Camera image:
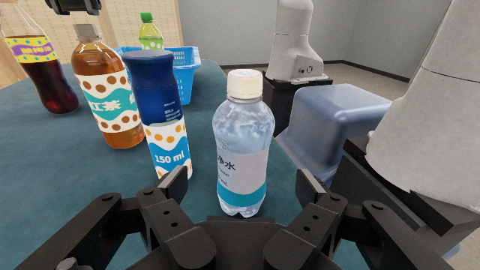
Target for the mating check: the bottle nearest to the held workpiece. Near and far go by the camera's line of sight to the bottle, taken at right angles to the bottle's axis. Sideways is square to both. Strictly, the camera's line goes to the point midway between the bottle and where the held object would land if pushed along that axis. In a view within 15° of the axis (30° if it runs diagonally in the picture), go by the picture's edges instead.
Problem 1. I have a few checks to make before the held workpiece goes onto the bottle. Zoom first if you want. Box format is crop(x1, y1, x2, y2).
crop(40, 0, 140, 100)
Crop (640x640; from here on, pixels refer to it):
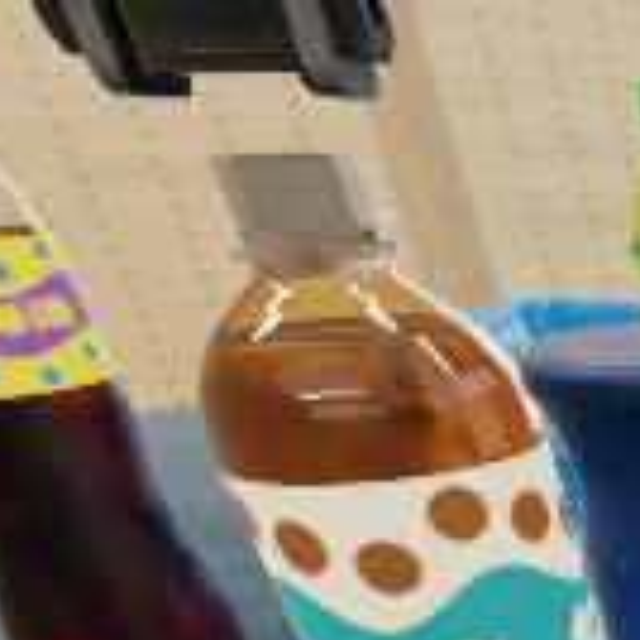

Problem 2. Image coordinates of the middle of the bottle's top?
x=281, y=154

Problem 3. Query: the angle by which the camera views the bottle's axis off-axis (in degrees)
87.6°

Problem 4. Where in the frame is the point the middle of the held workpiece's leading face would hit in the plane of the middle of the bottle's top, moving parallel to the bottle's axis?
x=270, y=154

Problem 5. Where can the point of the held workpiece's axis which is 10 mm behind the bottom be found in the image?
x=214, y=10

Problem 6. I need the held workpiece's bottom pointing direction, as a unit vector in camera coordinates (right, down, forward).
[-0.01, 0.82, 0.57]

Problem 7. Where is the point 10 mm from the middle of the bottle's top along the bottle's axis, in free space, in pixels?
x=260, y=98

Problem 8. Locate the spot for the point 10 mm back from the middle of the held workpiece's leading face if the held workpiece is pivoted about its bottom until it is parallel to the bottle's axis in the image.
x=216, y=10

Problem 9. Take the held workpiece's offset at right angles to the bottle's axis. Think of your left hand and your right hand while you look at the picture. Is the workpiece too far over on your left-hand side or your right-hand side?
It's too far over on the left-hand side.

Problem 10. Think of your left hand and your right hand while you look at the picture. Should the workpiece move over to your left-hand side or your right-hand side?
It should move over to the right-hand side.

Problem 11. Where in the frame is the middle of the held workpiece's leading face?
x=239, y=70

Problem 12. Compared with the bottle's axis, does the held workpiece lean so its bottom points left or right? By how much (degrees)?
right, 1.6°

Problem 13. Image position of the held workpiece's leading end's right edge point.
x=326, y=70

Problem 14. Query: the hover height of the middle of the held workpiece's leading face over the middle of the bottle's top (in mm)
14.6 mm
